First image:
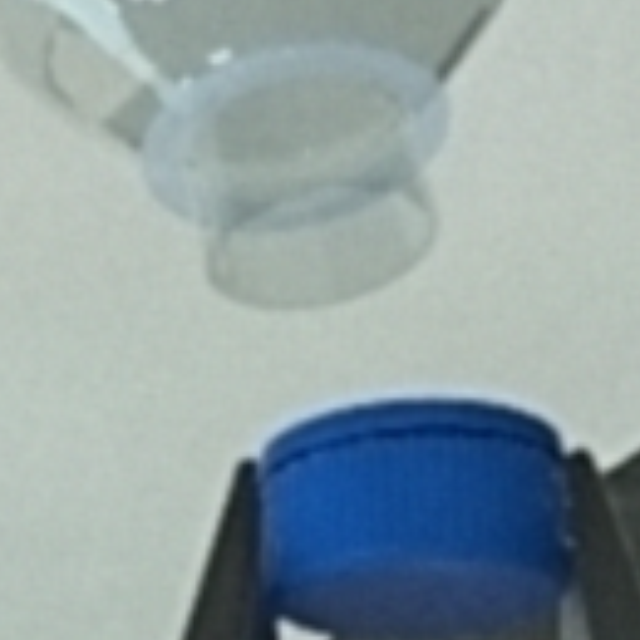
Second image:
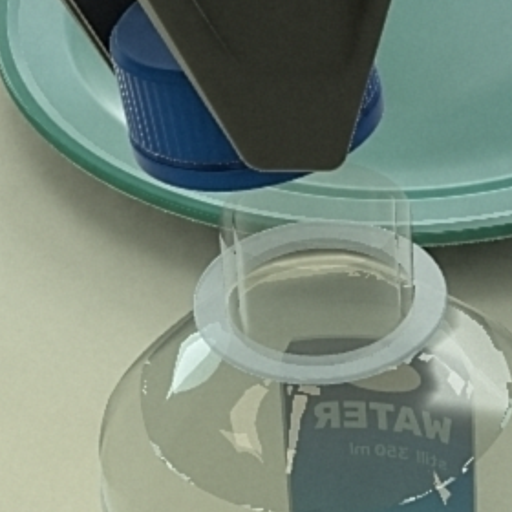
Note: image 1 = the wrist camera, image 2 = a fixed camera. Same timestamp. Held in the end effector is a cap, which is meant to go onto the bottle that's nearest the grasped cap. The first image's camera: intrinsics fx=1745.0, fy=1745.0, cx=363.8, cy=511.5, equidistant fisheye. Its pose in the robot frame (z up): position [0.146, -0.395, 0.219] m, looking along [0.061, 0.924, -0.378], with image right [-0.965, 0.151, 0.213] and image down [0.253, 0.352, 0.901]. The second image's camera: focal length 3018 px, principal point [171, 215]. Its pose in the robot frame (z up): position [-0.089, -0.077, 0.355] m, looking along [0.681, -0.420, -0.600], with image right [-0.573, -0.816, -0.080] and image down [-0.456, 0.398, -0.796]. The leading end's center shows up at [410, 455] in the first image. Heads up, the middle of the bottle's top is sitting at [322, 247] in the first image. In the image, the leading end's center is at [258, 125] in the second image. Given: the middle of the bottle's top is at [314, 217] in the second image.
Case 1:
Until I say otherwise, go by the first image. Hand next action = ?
Tilt the cap's tail end 10 deg right and 3 deg toward the camera, pivoting on its leading end. Shift the cap 0.3 cm left and 0.9 cm toward the camera. Then slide it straight on.

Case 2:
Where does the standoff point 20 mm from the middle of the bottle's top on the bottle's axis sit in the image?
[366, 426]

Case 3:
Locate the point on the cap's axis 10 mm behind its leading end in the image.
[417, 552]

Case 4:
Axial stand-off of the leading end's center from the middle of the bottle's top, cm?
2.0 cm

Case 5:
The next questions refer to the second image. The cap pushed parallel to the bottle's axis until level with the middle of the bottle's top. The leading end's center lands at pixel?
[268, 259]

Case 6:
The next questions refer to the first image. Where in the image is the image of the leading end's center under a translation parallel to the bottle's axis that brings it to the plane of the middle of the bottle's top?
[367, 284]

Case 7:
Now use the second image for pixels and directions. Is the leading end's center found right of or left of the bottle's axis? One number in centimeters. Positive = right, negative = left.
-0.6

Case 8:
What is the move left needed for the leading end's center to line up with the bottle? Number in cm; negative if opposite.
-0.6

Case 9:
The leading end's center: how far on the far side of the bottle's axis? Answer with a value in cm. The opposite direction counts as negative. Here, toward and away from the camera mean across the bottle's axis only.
-0.8
